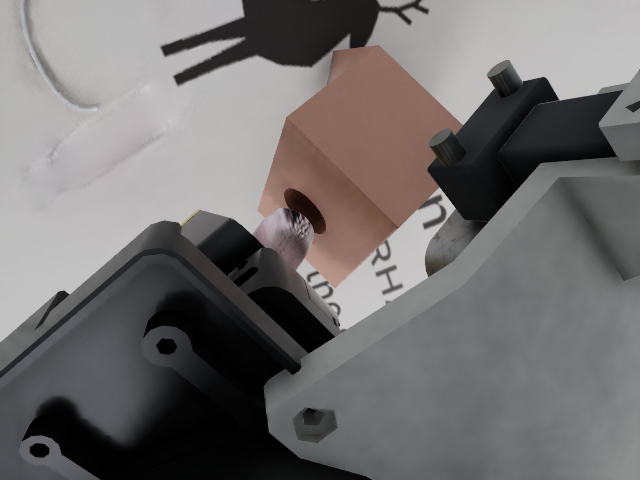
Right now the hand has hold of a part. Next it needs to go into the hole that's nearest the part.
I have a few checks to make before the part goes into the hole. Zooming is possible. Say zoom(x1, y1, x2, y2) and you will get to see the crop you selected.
zoom(240, 160, 340, 260)
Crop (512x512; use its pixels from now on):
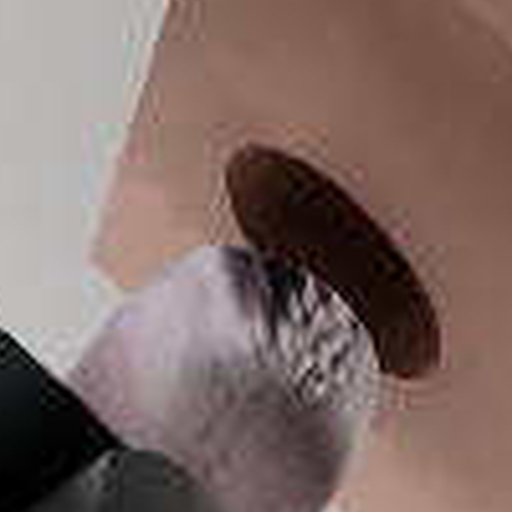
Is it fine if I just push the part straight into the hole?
Not yet. Swing the part's rear end 11° up in the image and 11° farther from the camera, pivoting on its leading end. Then push it straight in.
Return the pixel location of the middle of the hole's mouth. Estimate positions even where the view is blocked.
(331, 264)
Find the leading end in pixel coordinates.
(287, 313)
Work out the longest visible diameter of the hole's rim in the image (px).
296
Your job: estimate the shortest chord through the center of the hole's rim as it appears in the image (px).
117
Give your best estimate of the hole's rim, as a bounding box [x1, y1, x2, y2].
[225, 146, 440, 378]
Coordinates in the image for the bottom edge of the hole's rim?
(430, 375)
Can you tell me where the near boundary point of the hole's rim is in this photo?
(378, 223)
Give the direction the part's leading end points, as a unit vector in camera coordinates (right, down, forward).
[0.46, -0.71, 0.54]
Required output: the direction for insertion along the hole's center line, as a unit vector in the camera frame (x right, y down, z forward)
[0.68, -0.63, 0.38]
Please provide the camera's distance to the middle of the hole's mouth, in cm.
19.1 cm
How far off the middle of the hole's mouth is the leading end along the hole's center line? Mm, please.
5.0 mm
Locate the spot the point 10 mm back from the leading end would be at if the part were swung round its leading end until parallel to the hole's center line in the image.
(184, 405)
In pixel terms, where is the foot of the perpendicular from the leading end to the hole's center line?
(281, 308)
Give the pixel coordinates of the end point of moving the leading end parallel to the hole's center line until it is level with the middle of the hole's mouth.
(336, 269)
